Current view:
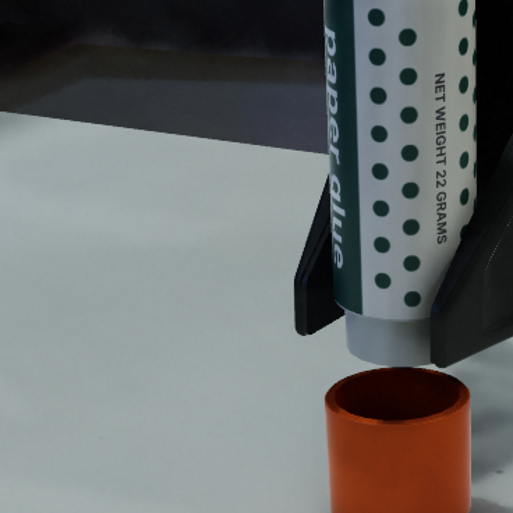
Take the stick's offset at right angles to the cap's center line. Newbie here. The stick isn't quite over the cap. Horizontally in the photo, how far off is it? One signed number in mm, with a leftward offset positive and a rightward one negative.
-2.0 mm
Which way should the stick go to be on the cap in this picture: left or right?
left
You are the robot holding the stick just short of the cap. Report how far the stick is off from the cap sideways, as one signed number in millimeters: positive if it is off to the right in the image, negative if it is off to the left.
+2.0 mm
